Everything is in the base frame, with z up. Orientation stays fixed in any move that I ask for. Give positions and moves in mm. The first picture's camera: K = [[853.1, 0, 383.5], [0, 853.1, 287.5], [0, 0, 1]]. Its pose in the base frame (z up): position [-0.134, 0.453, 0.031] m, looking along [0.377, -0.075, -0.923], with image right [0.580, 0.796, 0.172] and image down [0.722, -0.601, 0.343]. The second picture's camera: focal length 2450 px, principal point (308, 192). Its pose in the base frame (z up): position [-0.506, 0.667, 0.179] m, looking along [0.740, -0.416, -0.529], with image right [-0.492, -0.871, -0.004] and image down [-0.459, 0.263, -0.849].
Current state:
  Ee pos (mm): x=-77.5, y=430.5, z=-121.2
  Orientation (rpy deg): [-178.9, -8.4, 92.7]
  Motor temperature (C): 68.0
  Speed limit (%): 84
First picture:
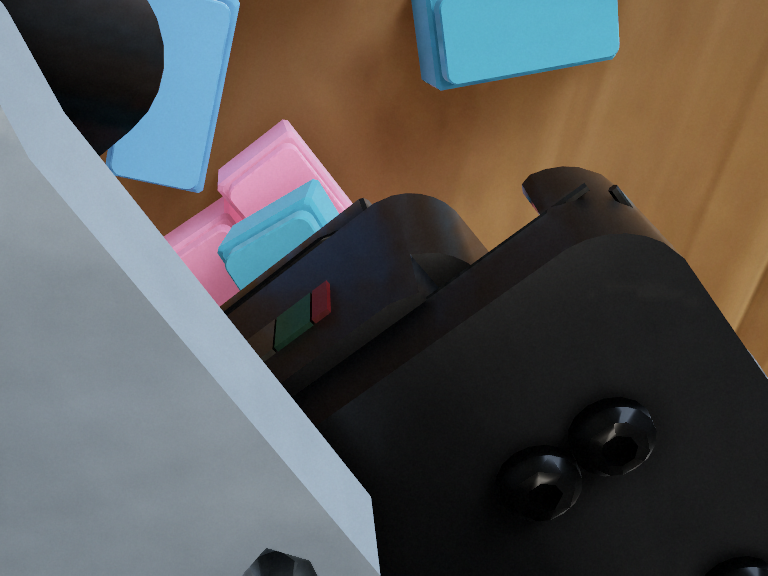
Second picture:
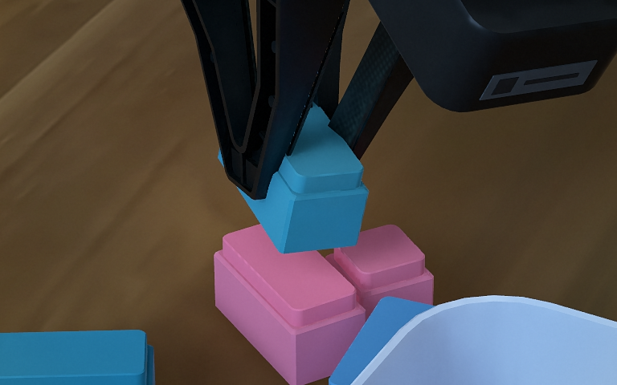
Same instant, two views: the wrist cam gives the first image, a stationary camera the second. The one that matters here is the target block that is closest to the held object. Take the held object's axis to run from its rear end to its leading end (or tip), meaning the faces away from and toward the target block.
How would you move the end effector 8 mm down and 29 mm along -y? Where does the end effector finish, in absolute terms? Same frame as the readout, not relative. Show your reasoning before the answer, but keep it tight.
Now at x=-77.5, y=430.5, z=-121.2
Move by x=0.0, y=-29.0, z=-8.0
x: -77.5 + 0.0 = -77.5
y: 430.5 - 29.0 = 401.5
z: -121.2 - 8.0 = -129.2
Answer: x=-77.5, y=401.5, z=-129.2
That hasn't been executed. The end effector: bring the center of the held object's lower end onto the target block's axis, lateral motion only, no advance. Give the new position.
x=-83.4, y=433.3, z=-121.2
